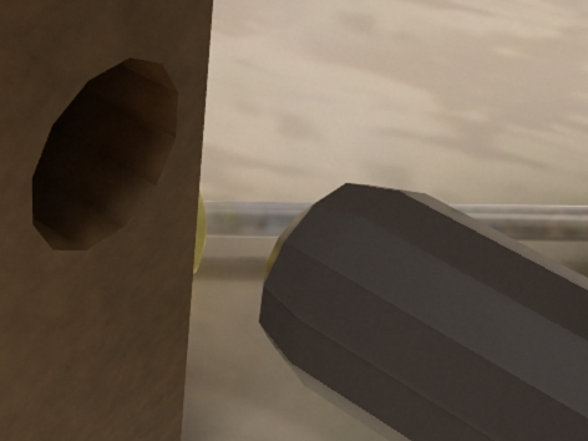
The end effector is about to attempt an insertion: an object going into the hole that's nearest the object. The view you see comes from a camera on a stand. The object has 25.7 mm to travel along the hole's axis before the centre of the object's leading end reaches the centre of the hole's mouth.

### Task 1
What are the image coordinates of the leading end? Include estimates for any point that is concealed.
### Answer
(296, 252)

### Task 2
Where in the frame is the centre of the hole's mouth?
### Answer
(107, 157)

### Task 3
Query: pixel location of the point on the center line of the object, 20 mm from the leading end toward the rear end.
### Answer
(453, 341)

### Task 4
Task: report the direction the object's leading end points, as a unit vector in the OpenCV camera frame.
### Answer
[-0.67, -0.45, 0.59]

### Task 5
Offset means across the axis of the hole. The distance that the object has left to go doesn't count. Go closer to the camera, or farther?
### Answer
Closer.

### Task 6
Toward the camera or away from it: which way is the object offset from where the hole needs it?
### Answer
Away

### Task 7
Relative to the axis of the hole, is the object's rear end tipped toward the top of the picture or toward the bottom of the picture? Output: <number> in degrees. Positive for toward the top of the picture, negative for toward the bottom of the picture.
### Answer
0

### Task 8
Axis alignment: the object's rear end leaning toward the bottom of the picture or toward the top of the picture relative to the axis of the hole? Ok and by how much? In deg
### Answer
0 degrees
